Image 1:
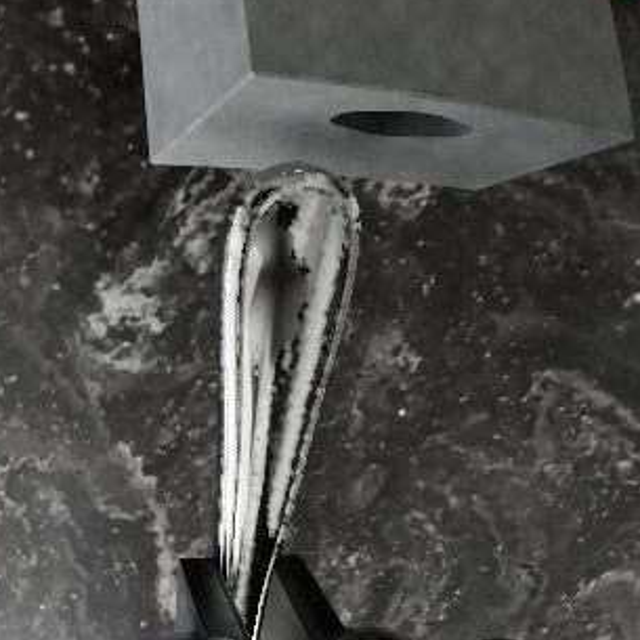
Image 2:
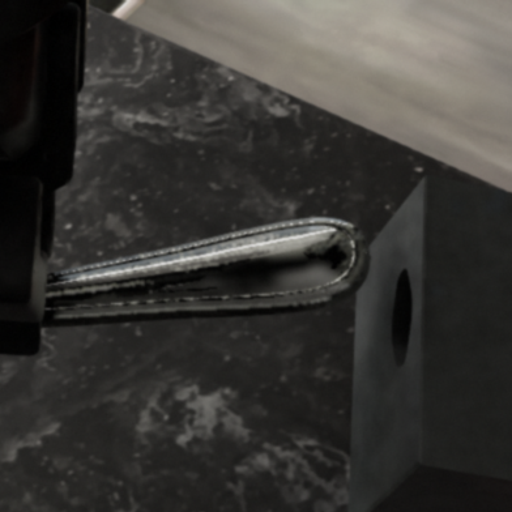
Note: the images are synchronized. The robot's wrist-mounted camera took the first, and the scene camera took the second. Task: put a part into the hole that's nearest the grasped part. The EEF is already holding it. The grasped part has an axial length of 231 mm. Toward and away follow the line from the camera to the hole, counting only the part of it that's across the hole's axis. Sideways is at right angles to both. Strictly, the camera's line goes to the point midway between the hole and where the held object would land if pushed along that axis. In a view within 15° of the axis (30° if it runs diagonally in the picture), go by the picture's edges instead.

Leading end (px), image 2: (369, 255)
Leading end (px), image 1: (299, 163)
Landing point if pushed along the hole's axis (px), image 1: (295, 121)
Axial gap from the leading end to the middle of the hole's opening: 6 mm
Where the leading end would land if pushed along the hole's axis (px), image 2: (396, 260)
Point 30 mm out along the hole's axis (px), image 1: (421, 329)
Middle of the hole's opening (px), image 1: (403, 124)

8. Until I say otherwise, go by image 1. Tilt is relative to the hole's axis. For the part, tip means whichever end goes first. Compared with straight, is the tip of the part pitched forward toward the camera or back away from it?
The tip is pitched forward toward the camera.

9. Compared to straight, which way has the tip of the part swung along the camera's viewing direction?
Toward the camera
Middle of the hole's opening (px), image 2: (401, 318)
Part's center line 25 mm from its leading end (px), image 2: (258, 271)
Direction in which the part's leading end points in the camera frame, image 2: [0.97, -0.14, -0.21]

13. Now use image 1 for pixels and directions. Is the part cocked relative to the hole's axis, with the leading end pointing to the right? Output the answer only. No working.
Yes

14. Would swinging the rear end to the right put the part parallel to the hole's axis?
Yes
